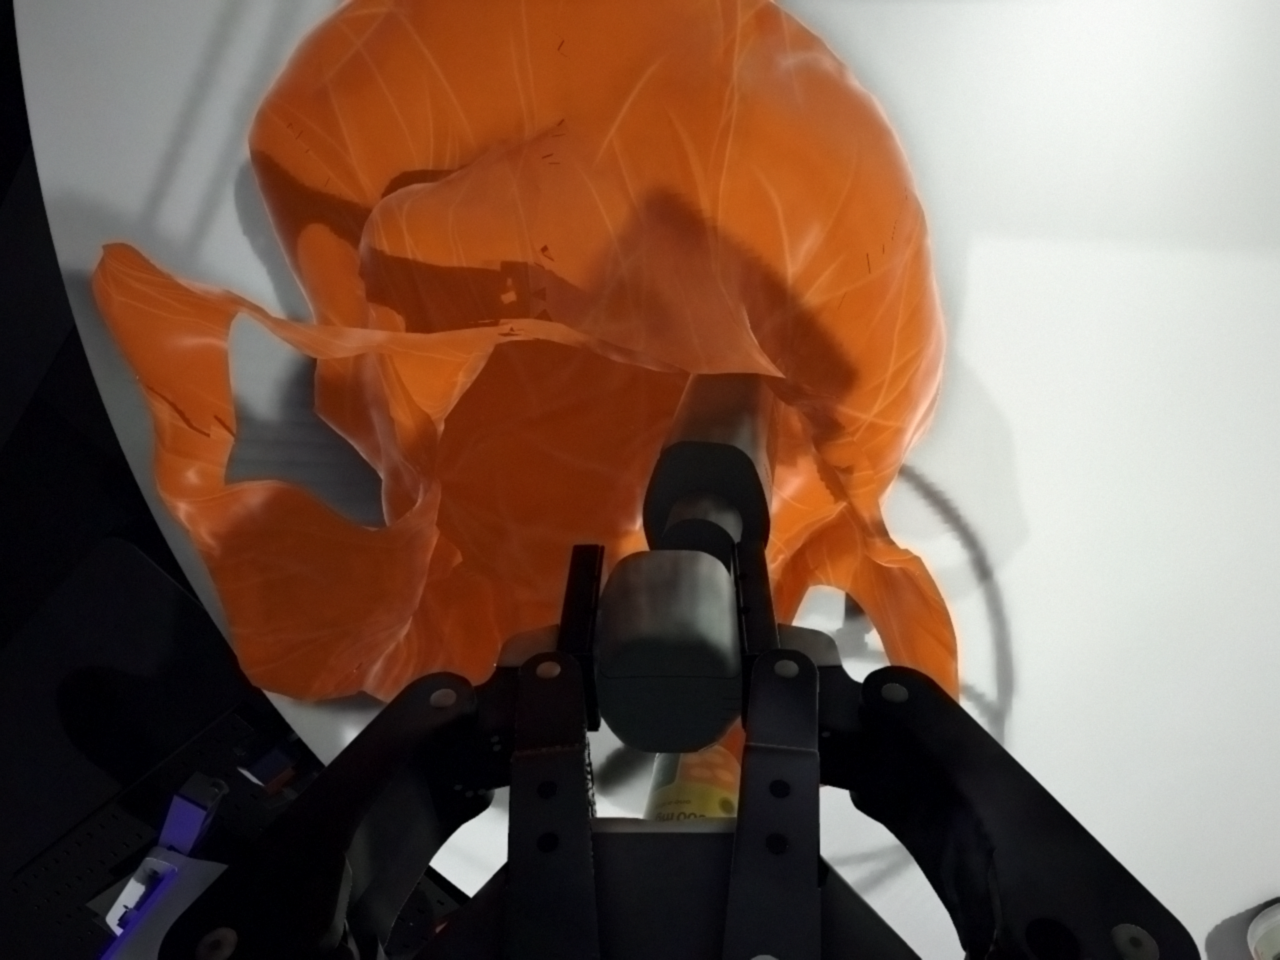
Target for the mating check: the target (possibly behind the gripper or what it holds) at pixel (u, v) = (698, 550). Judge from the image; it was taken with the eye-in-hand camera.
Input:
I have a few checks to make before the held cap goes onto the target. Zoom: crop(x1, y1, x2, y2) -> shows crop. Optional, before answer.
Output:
crop(510, 490, 840, 820)
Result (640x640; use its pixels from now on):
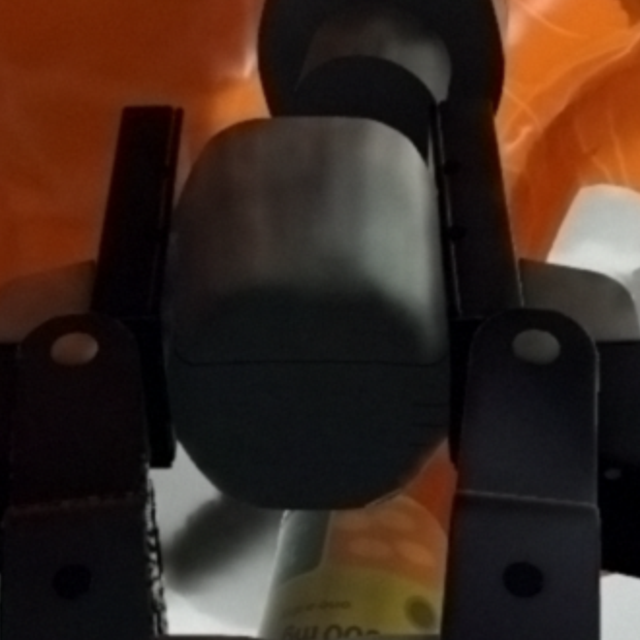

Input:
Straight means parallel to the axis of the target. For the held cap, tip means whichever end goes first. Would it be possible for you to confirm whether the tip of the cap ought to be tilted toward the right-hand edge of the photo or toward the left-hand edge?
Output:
It ought to be tilted toward the right-hand edge.

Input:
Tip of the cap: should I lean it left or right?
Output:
Right.

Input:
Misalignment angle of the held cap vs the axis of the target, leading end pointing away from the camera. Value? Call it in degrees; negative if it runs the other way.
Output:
-12

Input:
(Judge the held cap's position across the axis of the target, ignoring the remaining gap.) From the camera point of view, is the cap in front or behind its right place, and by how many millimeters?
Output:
Behind, 5.7 mm

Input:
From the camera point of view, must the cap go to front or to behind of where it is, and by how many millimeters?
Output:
To front, 5.7 mm

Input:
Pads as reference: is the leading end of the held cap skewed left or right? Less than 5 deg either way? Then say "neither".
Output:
neither
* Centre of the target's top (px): (365, 117)
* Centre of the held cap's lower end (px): (310, 244)
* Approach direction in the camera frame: [0.20, -0.51, 0.84]
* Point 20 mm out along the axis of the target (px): (339, 223)
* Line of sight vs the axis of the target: 37 deg
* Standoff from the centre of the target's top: 1.80 cm
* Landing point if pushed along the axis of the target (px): (335, 148)
